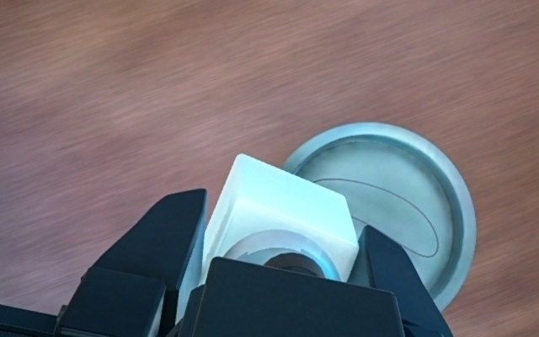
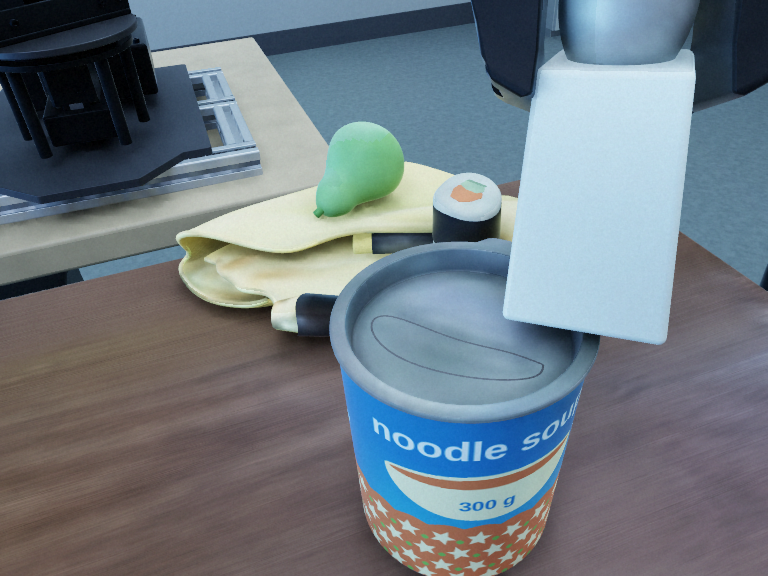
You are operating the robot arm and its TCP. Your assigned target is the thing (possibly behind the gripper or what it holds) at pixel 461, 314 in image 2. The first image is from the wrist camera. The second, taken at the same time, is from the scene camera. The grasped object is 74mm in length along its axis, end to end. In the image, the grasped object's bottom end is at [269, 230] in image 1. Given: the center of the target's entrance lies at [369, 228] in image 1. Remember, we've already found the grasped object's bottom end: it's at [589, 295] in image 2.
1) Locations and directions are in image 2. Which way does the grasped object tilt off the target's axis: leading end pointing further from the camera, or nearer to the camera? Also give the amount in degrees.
nearer, 10°
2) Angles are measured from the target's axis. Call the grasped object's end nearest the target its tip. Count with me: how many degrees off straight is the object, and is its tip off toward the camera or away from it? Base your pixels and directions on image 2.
10 degrees, toward the camera.
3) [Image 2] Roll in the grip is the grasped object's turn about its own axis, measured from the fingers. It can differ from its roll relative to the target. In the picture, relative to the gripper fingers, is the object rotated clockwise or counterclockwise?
It's rotated clockwise.
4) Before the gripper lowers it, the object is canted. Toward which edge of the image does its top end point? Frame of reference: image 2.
Left
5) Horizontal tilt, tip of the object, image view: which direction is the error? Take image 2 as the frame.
Right
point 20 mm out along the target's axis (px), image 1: [383, 230]
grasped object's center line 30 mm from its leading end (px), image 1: [271, 254]
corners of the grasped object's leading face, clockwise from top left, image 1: [238, 151], [346, 196], [298, 306], [192, 263]
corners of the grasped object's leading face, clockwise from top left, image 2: [533, 256], [669, 273], [665, 348], [500, 320]
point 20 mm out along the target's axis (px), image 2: [463, 248]
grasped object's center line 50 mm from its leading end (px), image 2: [616, 83]
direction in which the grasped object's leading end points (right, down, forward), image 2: [0.05, 0.88, 0.47]
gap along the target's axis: 4.4 mm
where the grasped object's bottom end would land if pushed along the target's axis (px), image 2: [586, 309]
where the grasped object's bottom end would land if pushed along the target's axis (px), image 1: [268, 229]
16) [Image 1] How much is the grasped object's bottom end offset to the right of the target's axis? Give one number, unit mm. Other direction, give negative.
-31.0
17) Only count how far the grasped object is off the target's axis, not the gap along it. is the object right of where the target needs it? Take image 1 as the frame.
no
